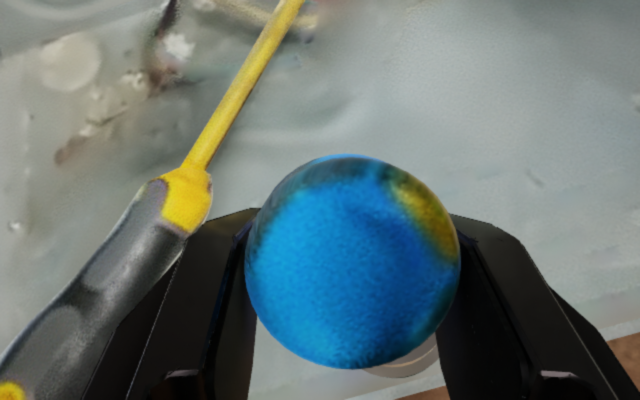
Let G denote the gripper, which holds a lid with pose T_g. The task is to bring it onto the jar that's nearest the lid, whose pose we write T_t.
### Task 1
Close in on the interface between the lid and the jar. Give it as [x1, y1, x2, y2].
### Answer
[150, 30, 520, 400]
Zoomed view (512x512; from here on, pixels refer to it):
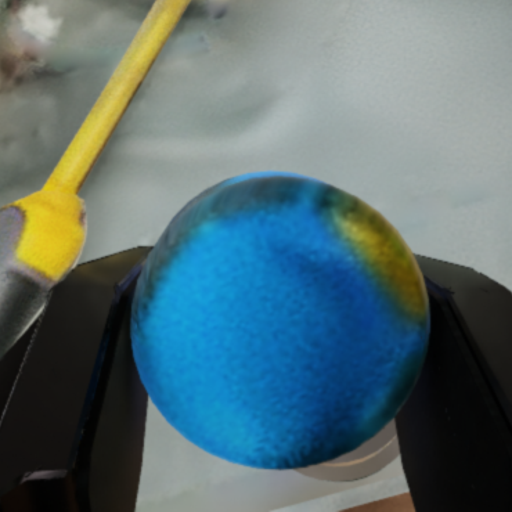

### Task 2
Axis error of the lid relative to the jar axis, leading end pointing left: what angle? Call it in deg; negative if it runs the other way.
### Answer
9.5

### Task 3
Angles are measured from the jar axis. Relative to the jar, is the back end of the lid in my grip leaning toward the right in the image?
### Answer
Yes

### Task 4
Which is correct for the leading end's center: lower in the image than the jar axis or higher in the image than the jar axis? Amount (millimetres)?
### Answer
8 mm higher

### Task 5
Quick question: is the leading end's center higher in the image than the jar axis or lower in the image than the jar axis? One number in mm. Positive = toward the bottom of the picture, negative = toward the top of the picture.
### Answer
-8

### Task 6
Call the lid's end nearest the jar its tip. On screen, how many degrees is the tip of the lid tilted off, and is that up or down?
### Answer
27.9°, up

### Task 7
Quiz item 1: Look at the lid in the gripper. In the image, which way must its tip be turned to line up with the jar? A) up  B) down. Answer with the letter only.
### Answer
B
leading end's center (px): (270,294)
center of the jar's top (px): (328,372)
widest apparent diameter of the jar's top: 177 px
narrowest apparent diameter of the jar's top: 171 px
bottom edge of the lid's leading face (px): (268,412)
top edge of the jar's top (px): (324,288)
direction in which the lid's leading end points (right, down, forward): [-0.02, -0.13, 0.99]
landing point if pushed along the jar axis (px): (284,326)
